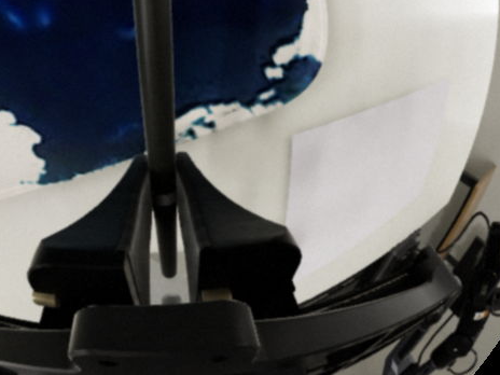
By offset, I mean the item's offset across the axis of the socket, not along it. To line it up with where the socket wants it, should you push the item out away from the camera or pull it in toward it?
Push out
